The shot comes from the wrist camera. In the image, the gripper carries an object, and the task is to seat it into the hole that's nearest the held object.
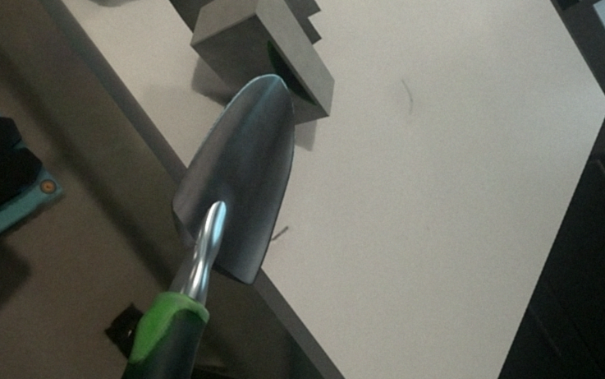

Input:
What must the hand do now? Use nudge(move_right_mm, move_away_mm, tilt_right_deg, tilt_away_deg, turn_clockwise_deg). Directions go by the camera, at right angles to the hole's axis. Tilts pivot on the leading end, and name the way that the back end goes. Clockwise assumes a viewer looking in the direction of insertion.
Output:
nudge(1.0, 1.9, 11, 7, 0)

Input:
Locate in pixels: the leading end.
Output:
(285, 85)

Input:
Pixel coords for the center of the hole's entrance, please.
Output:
(288, 77)

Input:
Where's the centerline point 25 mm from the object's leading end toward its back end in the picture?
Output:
(272, 111)

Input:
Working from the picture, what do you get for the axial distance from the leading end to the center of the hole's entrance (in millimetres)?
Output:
8.1

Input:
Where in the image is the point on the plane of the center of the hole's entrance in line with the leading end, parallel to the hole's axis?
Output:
(287, 75)

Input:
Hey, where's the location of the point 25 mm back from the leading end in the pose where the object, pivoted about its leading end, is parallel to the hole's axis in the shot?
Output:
(279, 116)

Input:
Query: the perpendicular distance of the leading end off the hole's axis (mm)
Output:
2.1

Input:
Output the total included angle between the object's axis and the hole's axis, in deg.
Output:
13
